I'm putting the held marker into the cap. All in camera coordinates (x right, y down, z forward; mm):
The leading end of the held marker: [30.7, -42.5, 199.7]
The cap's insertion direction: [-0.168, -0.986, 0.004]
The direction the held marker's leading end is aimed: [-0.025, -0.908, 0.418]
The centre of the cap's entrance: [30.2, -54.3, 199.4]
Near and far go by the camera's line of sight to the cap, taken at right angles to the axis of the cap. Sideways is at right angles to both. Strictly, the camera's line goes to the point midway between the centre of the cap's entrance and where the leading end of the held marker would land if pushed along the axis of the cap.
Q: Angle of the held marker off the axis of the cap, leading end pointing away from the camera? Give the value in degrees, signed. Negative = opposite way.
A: 26

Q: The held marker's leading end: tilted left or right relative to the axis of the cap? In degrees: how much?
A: right, 3°

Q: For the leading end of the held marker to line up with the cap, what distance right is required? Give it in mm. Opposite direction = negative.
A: 1.6
